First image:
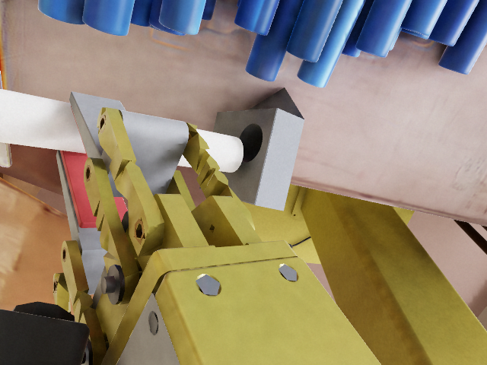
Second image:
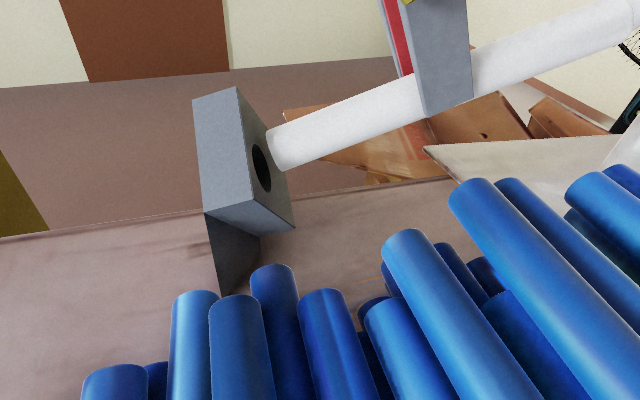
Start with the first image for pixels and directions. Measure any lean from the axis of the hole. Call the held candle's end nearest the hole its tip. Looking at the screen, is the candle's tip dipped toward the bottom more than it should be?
No
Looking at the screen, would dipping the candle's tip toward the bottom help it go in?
Yes
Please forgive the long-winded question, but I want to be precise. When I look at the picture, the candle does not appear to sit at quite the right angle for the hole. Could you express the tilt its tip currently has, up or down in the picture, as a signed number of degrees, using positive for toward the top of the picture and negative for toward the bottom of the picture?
+6°
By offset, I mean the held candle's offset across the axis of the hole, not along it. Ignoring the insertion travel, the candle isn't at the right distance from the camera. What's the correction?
Bring it closer to the camera.
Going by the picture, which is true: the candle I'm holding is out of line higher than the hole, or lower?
lower
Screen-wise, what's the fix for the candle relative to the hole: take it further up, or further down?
Take it further up on the screen.
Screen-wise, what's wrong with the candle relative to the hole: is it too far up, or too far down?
It's too far down on the screen.
